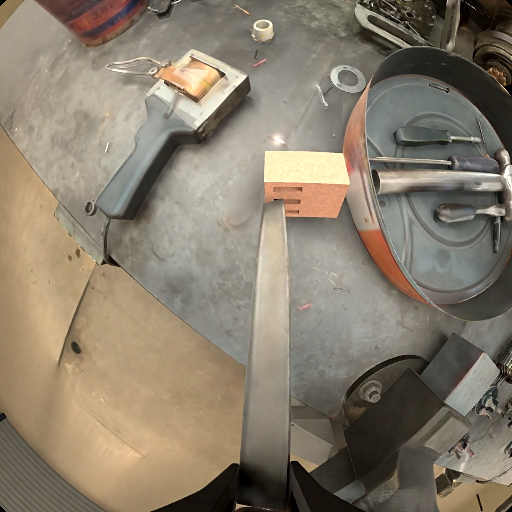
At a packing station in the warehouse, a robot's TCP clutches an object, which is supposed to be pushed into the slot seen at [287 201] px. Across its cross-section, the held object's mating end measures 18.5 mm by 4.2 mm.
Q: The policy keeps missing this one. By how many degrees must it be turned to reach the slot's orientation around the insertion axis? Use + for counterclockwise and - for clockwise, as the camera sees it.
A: -20°

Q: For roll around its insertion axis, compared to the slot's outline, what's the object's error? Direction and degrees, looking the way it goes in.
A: Counterclockwise 20°

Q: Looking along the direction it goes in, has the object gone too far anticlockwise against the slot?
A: Yes

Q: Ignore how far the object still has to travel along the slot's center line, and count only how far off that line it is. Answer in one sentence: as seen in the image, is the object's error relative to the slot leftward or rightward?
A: Its error is leftward.

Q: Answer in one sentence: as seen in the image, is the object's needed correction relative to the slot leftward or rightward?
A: Its needed correction is rightward.

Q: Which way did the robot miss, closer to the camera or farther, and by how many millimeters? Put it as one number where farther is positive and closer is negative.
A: -2 mm

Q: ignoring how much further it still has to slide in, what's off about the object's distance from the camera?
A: it's too close

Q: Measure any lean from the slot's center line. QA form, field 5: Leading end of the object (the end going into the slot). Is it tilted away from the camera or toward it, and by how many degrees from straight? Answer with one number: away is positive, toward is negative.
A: 15°

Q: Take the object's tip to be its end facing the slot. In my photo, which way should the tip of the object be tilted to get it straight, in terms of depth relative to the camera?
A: Toward the camera
